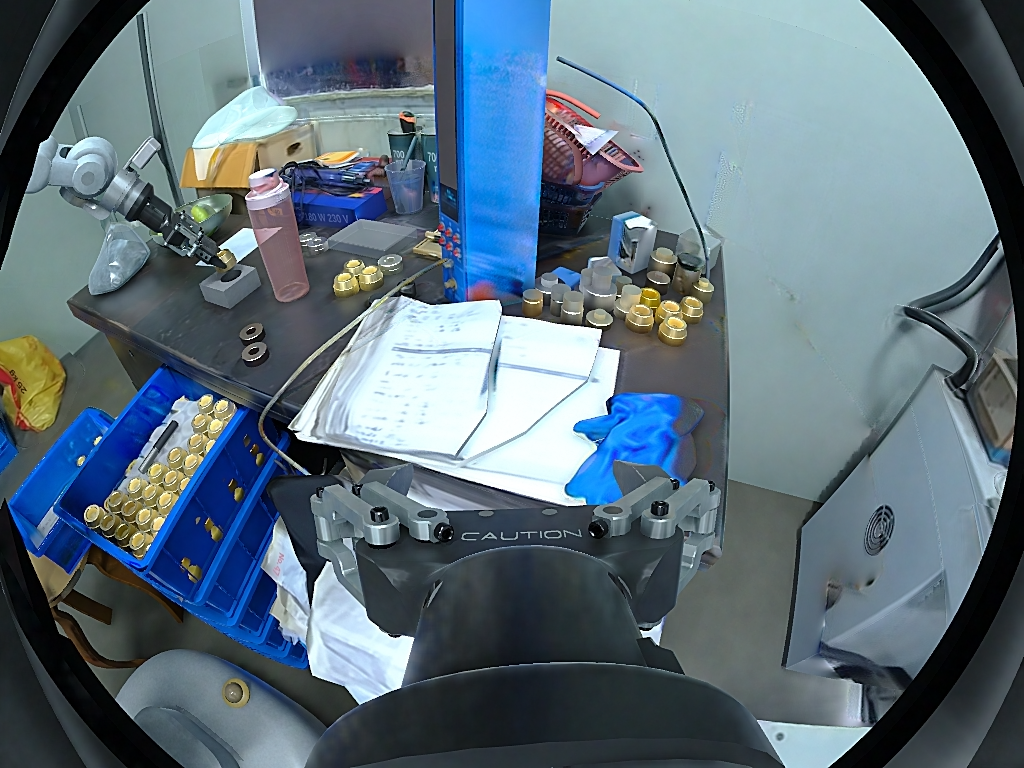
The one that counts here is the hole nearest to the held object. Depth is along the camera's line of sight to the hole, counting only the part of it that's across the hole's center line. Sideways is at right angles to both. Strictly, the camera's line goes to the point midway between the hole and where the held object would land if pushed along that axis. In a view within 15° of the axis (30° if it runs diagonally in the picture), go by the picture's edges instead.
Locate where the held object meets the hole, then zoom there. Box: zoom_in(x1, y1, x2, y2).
zoom_in(190, 220, 290, 320)
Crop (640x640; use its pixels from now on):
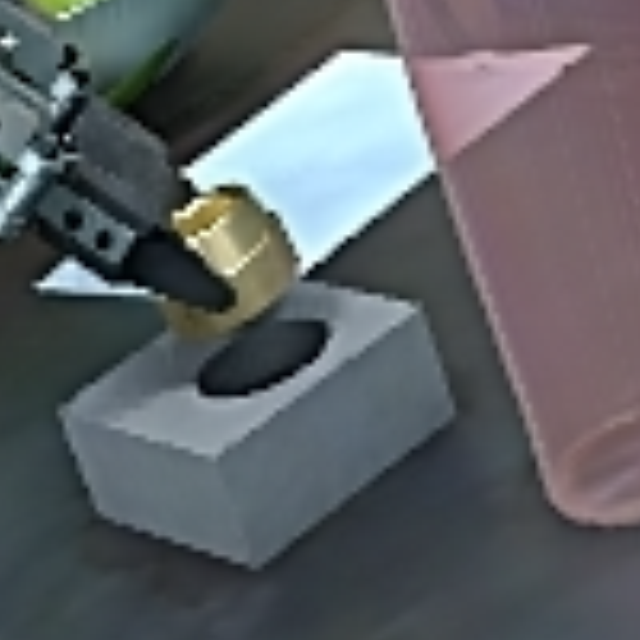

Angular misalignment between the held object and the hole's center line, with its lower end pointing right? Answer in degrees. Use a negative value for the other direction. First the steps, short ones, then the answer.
Lower end at (238, 298)
20 mm back along its center line: (206, 238)
If it were straight, that would be at (217, 234)
The difference has a component of 11.4 px left
At about 3.64 px/mm, that's 11.4 / 3.64 = 3.1 mm
Its upper end leans asin(3.1 / 20) = 9° that way, so its lower end points right
So: 9
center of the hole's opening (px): (262, 358)
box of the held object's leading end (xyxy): [176, 253, 301, 343]
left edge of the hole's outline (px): (194, 387)
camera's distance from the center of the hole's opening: 84.8 cm
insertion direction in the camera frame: [-0.02, 0.72, 0.70]
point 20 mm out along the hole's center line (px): (240, 295)
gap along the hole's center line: 18.4 mm
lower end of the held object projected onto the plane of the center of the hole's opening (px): (258, 355)
